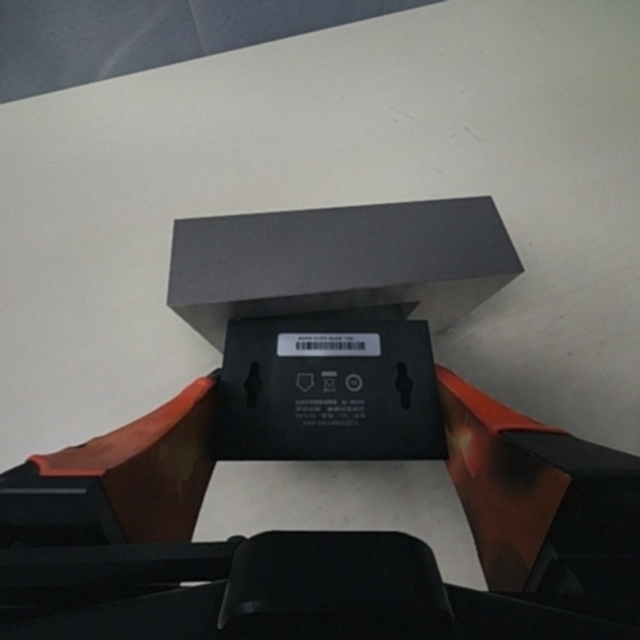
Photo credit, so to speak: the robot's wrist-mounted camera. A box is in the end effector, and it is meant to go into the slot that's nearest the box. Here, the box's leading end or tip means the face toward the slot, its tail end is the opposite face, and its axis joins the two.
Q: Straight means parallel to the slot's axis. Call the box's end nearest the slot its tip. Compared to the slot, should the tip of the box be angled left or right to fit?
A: Left.
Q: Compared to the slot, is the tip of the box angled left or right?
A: Right.
